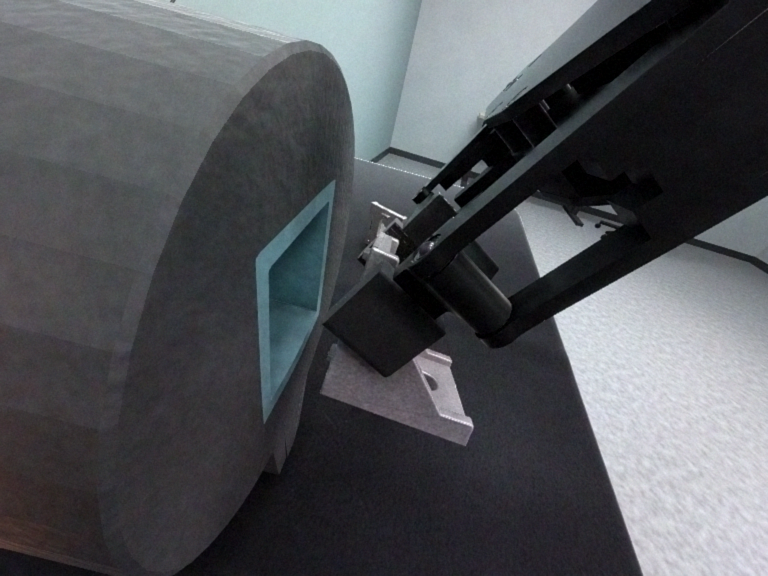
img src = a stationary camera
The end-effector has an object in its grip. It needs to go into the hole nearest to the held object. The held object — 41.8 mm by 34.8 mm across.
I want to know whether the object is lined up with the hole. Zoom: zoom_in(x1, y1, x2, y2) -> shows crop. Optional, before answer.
zoom_in(210, 40, 590, 420)
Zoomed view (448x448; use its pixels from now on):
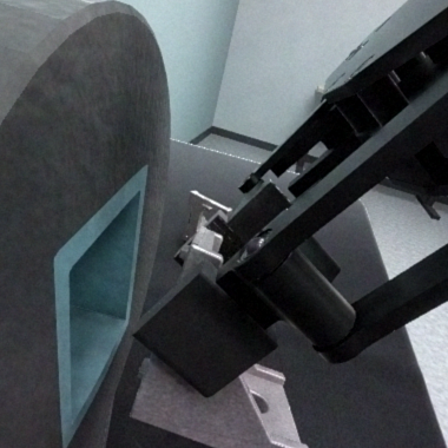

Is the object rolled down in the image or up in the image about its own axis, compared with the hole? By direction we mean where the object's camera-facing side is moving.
up

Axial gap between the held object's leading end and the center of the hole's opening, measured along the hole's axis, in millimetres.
11 mm

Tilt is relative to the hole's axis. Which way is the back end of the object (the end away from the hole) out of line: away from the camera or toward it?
Away from the camera

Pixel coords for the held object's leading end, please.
(159, 311)

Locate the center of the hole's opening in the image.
(107, 306)

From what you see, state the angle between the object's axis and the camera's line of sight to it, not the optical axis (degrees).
87.2°

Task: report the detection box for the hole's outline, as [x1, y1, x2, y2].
[68, 188, 140, 432]

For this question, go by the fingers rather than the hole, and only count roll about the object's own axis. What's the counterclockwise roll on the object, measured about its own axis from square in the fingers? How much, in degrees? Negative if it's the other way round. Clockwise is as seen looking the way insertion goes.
-8.6

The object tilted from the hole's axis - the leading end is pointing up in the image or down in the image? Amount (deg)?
up, 5.1°

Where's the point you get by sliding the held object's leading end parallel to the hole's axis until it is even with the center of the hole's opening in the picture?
(116, 300)

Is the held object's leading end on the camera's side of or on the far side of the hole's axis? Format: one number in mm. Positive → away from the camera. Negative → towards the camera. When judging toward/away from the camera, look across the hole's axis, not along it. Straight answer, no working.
7

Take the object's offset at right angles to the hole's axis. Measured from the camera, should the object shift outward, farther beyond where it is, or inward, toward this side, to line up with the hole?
Inward

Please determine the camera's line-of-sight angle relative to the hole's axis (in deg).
76.2°

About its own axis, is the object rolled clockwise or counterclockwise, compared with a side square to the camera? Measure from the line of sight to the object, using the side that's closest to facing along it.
counterclockwise

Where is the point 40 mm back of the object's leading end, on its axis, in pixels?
(312, 367)
